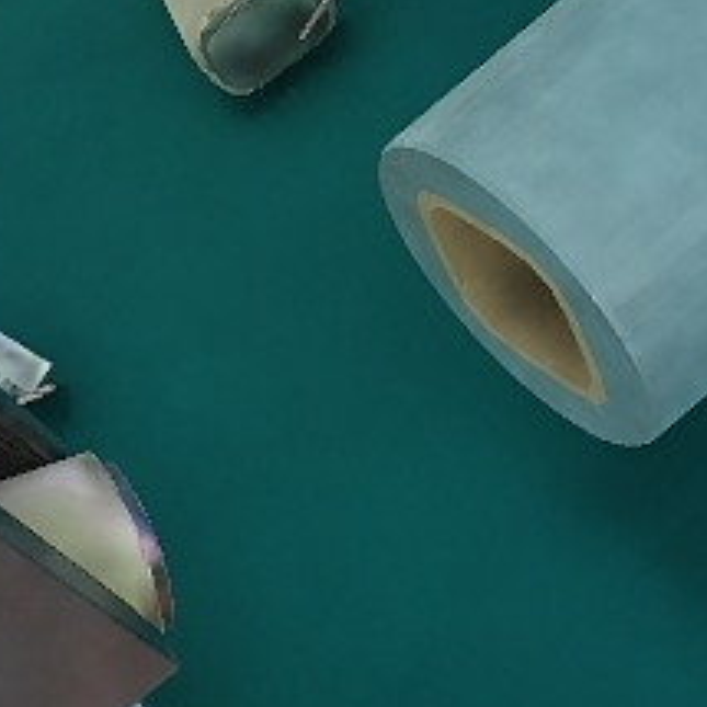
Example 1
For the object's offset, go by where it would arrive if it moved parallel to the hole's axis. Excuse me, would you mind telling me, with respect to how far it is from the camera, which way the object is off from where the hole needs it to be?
Too far from the camera

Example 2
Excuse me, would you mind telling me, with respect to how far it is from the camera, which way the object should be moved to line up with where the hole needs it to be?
Nearer the camera

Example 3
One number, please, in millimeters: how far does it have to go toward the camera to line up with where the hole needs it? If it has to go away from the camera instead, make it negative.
+5 mm

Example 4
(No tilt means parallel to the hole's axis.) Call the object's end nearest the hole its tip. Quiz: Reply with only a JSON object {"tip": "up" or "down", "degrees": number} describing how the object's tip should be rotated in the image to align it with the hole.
{"tip": "up", "degrees": 19.7}

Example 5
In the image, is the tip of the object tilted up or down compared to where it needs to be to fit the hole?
down

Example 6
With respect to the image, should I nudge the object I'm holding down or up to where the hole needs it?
down

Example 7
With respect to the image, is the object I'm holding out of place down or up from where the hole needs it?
up

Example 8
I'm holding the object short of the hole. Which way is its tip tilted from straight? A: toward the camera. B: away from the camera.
B
